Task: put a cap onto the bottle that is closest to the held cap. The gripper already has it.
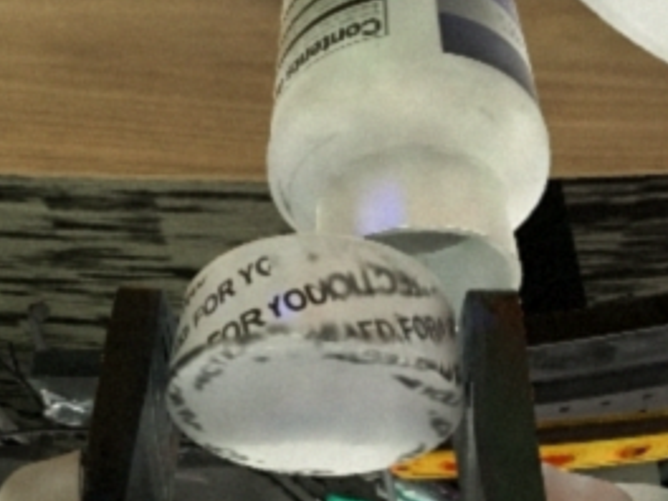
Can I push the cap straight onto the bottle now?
No. Tilt the cap's tail end 5° away from the camera, pivoting on its leading end. Move the cap 14 mm right and 1 mm toward the camera. Then push it straight on.
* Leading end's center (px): [318, 313]
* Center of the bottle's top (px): [416, 288]
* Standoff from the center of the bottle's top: 4 mm
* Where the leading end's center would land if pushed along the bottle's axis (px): [319, 291]
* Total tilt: 5°
